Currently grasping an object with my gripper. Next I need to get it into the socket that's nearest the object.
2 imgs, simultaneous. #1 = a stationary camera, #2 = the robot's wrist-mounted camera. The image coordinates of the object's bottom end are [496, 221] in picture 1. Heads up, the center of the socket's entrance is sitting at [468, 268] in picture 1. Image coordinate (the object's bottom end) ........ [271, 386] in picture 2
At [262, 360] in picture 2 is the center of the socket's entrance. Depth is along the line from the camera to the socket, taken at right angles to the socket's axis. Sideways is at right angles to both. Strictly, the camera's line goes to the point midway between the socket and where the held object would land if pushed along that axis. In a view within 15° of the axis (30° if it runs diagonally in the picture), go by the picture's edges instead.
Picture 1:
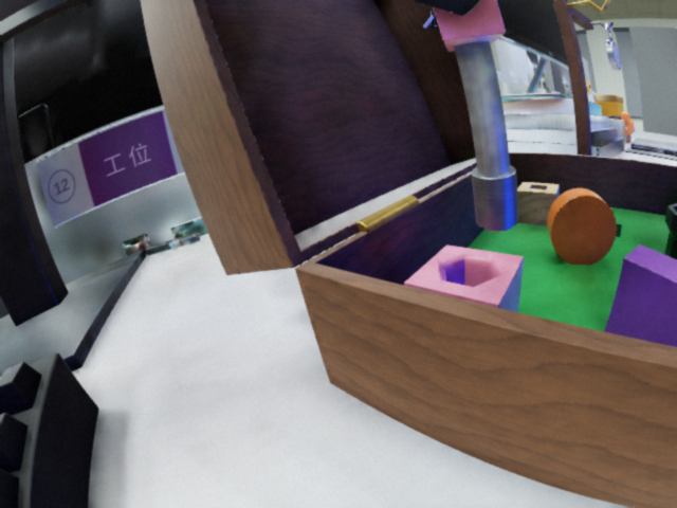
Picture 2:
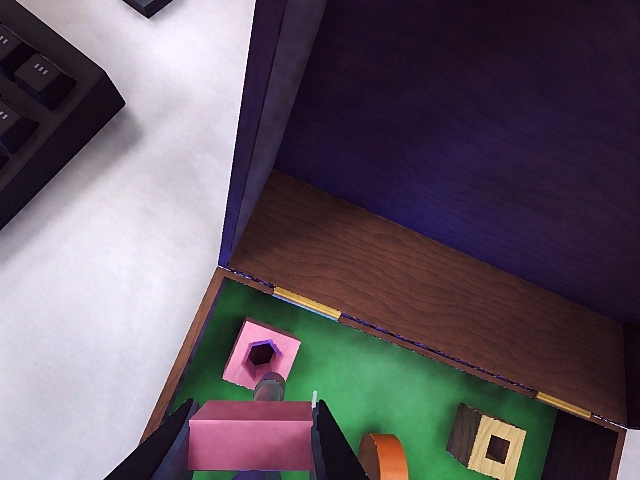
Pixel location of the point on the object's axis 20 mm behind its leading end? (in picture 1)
[490, 146]
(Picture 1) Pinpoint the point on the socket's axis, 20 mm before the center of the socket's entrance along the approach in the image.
[465, 196]
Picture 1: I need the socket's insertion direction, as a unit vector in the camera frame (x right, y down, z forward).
[0.20, 0.91, 0.38]
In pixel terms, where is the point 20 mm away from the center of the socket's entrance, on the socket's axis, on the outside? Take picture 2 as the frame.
[265, 370]
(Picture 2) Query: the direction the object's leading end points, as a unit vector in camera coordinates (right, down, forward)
[-0.04, 0.16, 0.99]
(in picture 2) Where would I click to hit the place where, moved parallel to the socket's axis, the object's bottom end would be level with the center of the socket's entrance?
[269, 379]
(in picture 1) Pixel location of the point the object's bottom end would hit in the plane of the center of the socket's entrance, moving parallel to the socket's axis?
[496, 263]
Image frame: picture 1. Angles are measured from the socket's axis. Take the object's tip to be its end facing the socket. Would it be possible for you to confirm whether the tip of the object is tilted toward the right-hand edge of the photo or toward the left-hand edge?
It is tilted toward the right-hand edge.
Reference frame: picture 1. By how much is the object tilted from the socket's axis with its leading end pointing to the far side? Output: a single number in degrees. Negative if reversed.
9
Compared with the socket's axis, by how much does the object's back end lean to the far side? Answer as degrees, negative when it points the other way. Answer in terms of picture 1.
-9
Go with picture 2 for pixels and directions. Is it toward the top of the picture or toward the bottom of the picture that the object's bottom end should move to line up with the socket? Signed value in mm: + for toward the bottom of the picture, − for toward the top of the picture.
-8.1
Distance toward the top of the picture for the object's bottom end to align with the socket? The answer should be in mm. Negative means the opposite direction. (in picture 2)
8.1
